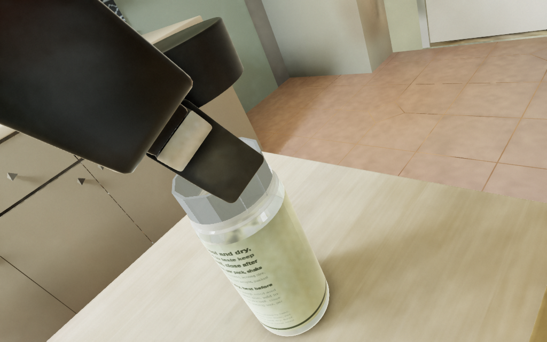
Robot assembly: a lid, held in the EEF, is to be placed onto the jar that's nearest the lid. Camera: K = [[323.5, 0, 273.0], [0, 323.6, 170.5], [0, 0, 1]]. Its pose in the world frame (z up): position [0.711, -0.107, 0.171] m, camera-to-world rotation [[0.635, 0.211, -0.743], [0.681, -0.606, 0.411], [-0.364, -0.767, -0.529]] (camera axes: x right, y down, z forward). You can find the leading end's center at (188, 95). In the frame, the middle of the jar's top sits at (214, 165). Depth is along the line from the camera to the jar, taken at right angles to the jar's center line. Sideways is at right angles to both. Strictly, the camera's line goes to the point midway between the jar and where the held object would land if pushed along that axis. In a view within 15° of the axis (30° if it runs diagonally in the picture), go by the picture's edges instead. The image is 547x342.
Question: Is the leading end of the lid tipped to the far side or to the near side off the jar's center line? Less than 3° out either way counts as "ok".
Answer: ok
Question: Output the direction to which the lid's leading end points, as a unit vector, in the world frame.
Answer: [0.01, -0.01, -1.00]
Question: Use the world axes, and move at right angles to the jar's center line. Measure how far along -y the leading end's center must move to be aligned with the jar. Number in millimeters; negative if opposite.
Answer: 5.3
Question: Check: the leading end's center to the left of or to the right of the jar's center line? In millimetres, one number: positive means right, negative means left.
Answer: 4.9
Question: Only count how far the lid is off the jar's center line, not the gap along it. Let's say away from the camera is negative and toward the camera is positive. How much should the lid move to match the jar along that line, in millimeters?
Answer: +2.1 mm
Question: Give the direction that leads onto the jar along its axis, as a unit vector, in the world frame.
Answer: [0.00, 0.00, -1.00]
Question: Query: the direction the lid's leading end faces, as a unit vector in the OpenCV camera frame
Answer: [0.36, 0.77, 0.52]
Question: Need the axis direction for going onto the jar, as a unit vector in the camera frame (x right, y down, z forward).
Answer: [0.36, 0.77, 0.53]
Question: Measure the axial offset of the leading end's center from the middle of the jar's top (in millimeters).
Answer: 31.5
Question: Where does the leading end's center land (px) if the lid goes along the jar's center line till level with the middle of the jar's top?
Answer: (223, 158)
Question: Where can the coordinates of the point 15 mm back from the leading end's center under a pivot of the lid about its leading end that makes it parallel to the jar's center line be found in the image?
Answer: (167, 59)
